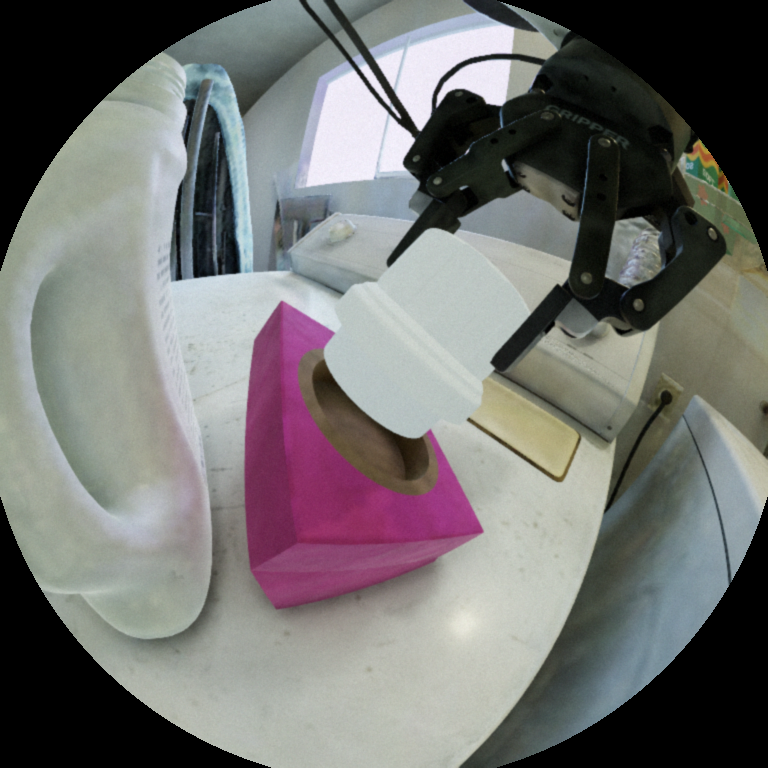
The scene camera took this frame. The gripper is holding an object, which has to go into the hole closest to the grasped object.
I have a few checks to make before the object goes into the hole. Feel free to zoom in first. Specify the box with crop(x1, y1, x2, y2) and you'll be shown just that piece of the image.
crop(240, 150, 580, 490)
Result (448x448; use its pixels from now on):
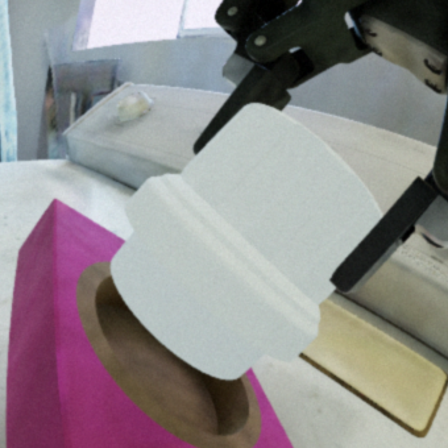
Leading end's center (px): (180, 312)
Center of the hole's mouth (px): (179, 348)
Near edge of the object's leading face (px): (152, 335)
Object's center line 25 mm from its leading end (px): (231, 258)
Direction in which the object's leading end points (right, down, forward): [-0.66, 0.69, 0.30]
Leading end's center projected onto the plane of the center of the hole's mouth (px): (175, 317)
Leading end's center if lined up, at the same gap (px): (185, 343)
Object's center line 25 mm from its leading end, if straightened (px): (233, 260)
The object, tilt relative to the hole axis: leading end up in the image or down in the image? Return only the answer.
Down
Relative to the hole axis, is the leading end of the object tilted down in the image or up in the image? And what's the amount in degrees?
2° down
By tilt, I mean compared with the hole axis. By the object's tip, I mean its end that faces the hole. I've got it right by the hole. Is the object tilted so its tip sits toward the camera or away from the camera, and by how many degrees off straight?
Tip toward the camera, 2°
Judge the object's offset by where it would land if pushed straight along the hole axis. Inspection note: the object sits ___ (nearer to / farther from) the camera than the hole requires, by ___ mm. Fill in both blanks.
Farther from, 15 mm
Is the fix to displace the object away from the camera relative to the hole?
No
